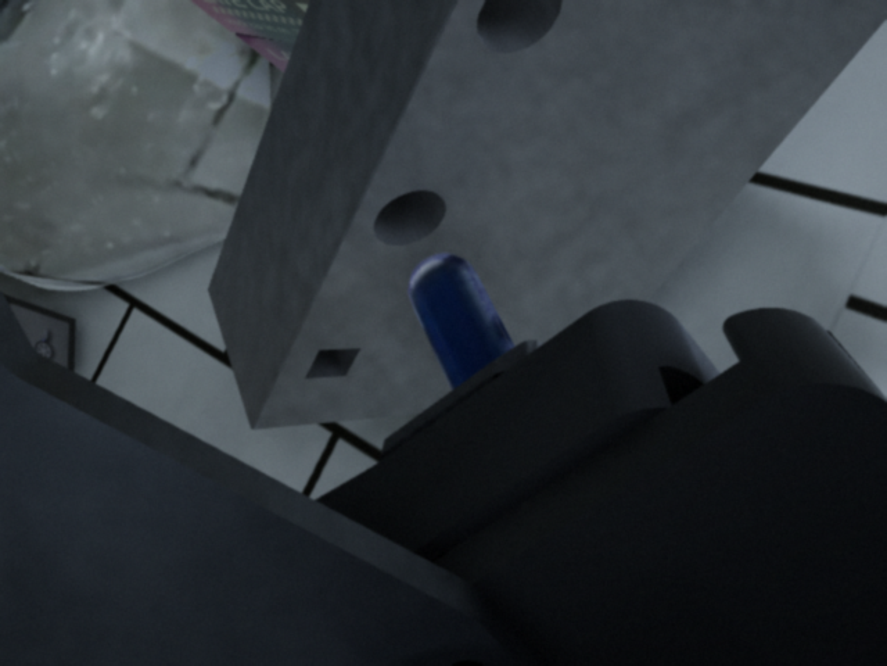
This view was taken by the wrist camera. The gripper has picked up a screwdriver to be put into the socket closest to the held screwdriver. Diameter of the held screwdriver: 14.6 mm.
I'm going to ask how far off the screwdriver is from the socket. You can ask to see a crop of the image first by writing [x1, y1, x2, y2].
[290, 110, 540, 360]
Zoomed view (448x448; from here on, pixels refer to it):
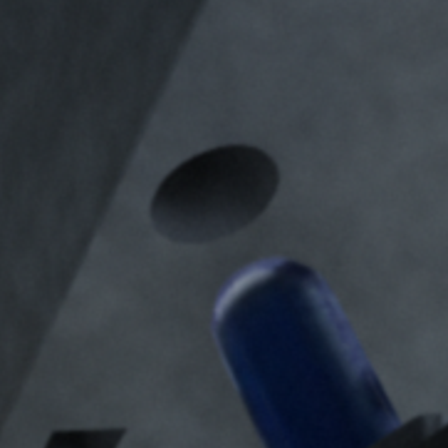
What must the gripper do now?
Move the screwdriver 2.1 mm toward the viewer. Then guide it straight in.
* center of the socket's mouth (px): (215, 196)
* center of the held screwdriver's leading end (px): (256, 282)
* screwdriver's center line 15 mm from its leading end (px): (305, 381)
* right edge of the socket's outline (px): (276, 165)
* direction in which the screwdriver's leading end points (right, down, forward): [-0.36, -0.76, 0.53]
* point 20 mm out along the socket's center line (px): (277, 323)
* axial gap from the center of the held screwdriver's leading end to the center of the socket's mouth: 12.3 mm
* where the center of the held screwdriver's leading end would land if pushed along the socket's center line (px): (219, 206)
